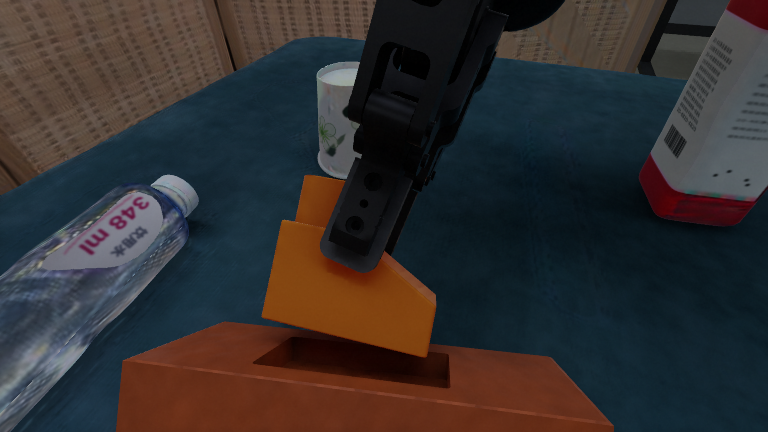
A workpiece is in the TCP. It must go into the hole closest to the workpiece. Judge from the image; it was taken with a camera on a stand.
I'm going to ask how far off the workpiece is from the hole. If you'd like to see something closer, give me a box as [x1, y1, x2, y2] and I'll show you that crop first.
[110, 42, 500, 432]
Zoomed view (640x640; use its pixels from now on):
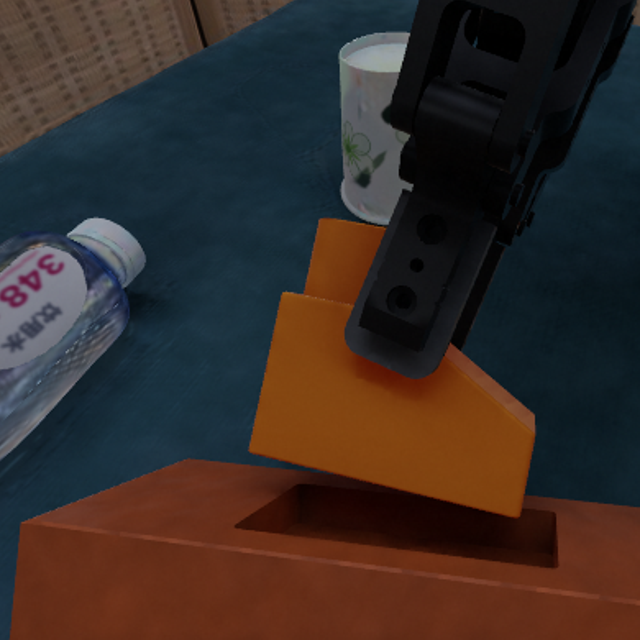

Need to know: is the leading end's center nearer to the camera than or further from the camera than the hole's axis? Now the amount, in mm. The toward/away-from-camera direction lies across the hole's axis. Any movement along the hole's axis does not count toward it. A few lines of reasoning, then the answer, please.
Leading end at (394, 468), hole at (407, 519)
Gap along the axis ≈ 7.2 mm
Pushed straight in, it lands at (392, 498)
Its miss has a component of 20.3 px further from the camera
Scale that way ≈ 1.37 px/mm
Offset = 20.3 / 1.37 = 14.8 mm
So: 14.8 mm further

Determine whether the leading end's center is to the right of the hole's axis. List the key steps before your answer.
Leading end at (394, 468), hole at (407, 519)
Gap along the axis ≈ 7.2 mm
Pushed straight in, it lands at (392, 498)
Its miss has a component of 16.3 px to the left
Scale that way ≈ 4.24 px/mm
Offset = 16.3 / 4.24 = 3.8 mm
So: No

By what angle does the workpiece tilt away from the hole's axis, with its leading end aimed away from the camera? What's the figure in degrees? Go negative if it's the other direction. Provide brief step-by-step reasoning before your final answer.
If it were straight, the workpiece would be seen about 76° from end-on
It's seen about 75° from end-on
Its back end leans 76 - 75 = 1° nearer to the camera, so its leading end points further from the camera
So: +1

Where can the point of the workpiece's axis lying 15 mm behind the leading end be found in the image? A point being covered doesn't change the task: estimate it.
(406, 409)

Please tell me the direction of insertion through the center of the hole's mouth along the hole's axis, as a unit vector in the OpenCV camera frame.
[-0.06, 1.00, -0.05]

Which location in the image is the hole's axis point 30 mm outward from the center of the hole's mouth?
(416, 384)

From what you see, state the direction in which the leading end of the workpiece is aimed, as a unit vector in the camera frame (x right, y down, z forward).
[-0.19, 0.98, -0.05]
